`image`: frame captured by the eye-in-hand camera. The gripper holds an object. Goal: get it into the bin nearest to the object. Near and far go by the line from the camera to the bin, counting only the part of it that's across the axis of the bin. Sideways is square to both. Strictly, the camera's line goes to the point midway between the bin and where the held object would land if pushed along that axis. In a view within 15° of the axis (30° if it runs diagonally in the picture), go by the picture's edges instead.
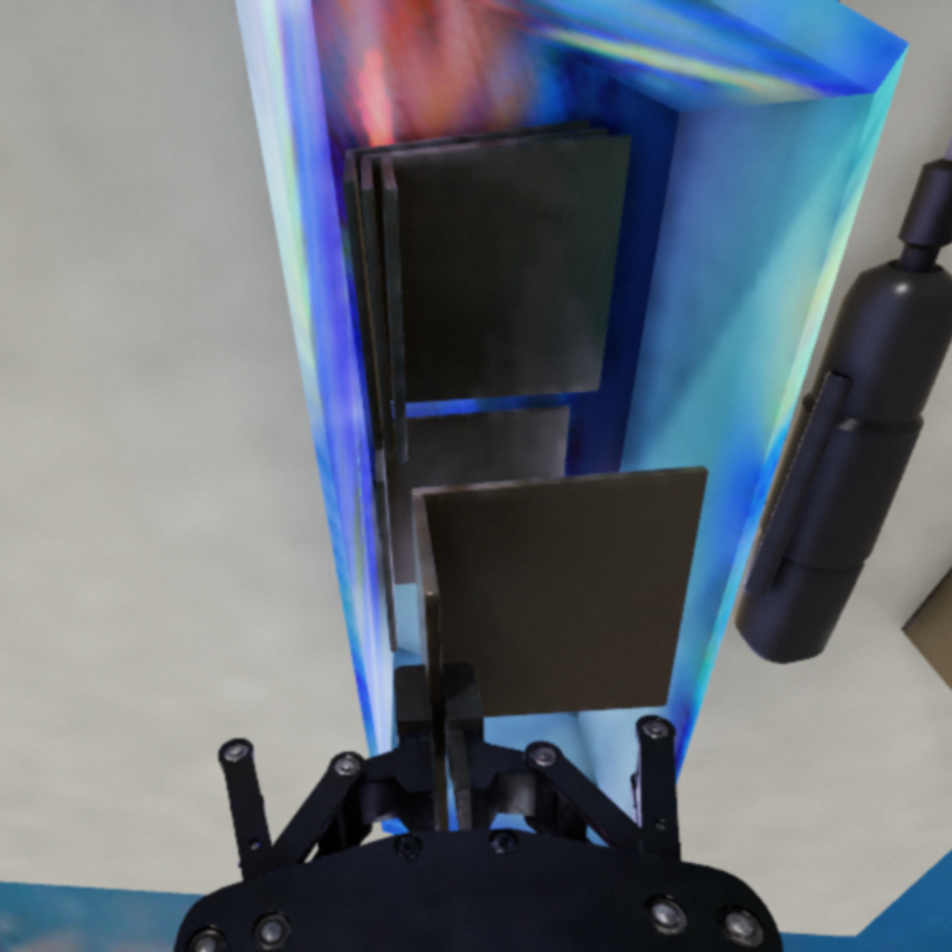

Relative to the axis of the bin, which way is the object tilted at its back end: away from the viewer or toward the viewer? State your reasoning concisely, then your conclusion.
If it were straight, the object would be seen about 46° from end-on
It's seen about 43° from end-on
Its back end leans 46 - 43 = 3° toward the viewer, so its leading end points away from the viewer
Final answer: Toward
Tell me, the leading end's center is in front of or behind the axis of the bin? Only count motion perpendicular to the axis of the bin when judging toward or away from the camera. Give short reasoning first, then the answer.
Leading end at [548, 603], bin at [548, 587]
Gap along the axis ≈ 12.2 mm
Pushed straight in, it lands at [539, 572]
Its miss has a component of 16.4 px toward the viewer
Scale that way ≈ 2.56 px/mm
Offset = 16.4 / 2.56 = 6.4 mm
Final answer: In front
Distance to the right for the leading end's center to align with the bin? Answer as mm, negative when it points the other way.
1.2
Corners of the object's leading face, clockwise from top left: [409, 487], [705, 463], [663, 699], [424, 714]
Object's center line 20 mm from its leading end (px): [567, 657]
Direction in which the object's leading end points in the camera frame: [0.01, -0.51, 0.86]
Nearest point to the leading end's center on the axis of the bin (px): [558, 618]
